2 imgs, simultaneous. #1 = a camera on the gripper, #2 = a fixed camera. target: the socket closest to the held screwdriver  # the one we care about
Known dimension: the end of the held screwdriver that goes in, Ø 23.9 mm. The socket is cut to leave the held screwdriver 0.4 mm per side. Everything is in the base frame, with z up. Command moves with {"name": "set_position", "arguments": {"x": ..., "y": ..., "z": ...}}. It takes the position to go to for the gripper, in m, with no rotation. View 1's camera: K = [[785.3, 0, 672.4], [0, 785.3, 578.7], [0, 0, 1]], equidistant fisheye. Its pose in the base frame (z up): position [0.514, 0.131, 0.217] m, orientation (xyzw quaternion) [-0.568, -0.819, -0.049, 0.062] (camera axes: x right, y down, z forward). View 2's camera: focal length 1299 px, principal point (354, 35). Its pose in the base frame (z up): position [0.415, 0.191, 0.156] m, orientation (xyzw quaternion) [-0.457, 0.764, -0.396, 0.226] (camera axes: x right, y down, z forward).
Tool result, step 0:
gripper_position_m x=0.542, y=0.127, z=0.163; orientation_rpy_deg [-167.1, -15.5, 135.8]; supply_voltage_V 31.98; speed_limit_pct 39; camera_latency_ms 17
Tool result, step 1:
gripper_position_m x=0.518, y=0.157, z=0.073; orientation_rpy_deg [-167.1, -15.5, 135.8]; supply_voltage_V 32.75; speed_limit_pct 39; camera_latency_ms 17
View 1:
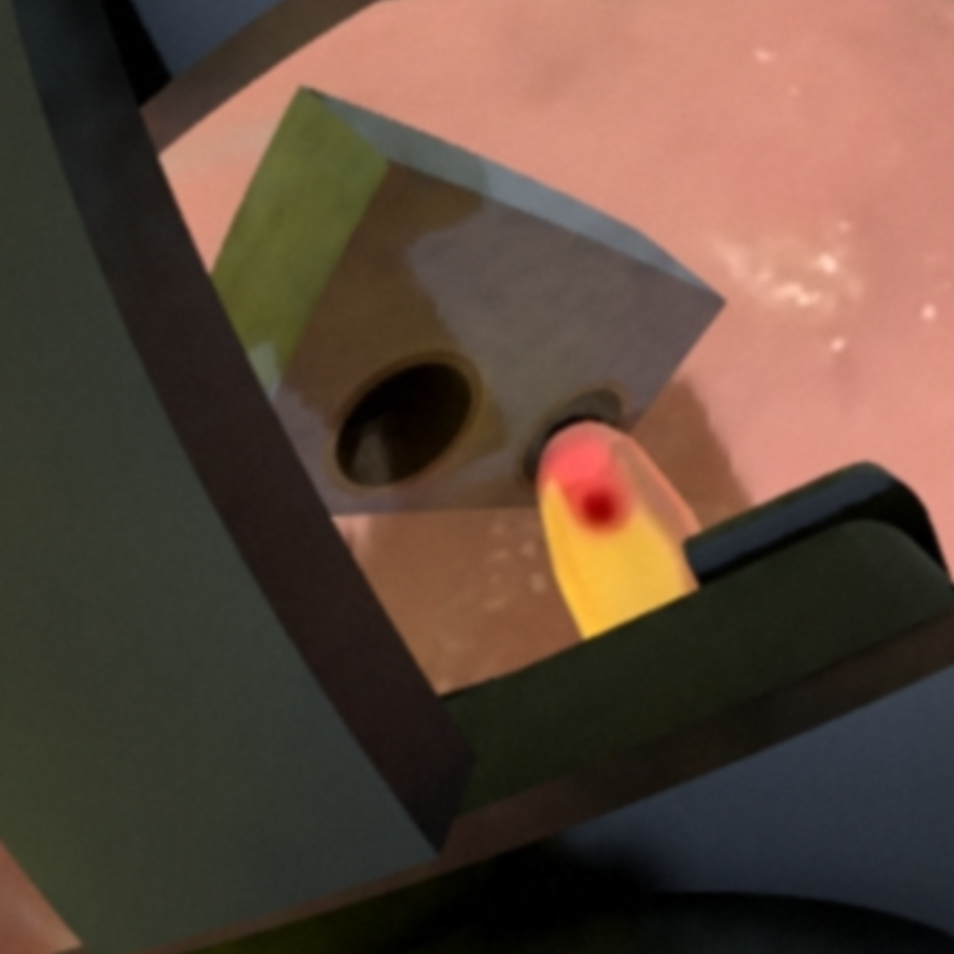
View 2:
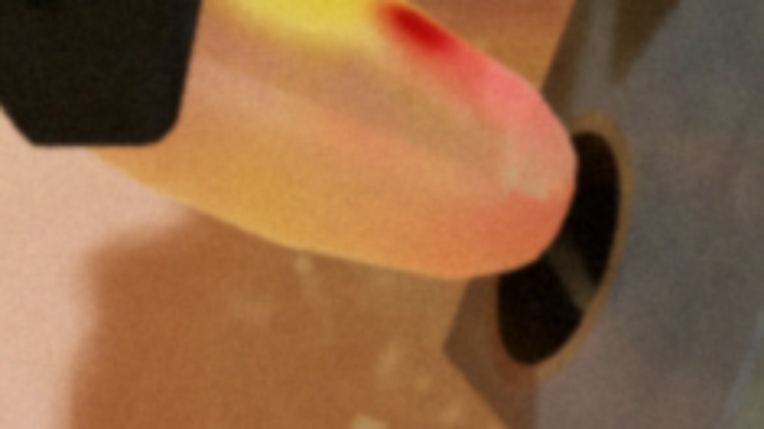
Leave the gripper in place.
{"name": "set_position", "arguments": {"x": 0.518, "y": 0.157, "z": 0.073}}
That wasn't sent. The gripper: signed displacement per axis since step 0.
x=-0.024, y=0.030, z=-0.090
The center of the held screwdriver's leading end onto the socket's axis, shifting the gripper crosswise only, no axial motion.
{"name": "set_position", "arguments": {"x": 0.519, "y": 0.159, "z": 0.069}}
